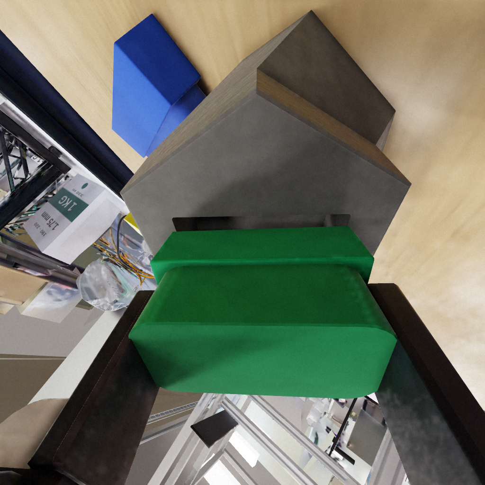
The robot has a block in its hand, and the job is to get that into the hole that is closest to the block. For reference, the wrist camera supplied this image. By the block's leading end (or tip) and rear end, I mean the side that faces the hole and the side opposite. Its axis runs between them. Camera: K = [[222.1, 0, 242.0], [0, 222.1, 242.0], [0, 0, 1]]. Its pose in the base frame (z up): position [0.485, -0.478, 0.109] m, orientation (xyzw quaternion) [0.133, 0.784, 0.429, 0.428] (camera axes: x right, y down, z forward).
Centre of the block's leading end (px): (258, 264)
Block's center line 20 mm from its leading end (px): (258, 303)
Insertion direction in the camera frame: [0.05, -0.71, 0.70]
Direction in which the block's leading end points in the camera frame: [0.07, -0.50, 0.86]
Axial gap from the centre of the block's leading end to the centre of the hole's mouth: 9.6 mm
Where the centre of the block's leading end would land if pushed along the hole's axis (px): (258, 246)
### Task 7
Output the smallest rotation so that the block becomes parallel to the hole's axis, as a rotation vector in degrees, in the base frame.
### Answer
[-10, 7, -8]
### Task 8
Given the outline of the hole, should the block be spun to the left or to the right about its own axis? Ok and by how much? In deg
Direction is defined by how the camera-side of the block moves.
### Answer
1.4° right
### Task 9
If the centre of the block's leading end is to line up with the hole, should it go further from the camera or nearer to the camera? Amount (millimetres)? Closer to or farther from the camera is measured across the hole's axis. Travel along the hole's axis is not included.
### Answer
0.4 mm further
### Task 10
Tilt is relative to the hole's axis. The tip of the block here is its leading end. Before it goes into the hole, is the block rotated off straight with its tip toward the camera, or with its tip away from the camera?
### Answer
It's rotated with its tip away from the camera.
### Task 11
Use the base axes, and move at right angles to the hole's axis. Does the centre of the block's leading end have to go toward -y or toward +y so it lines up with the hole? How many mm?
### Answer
0.4 mm +y
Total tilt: 14.8°
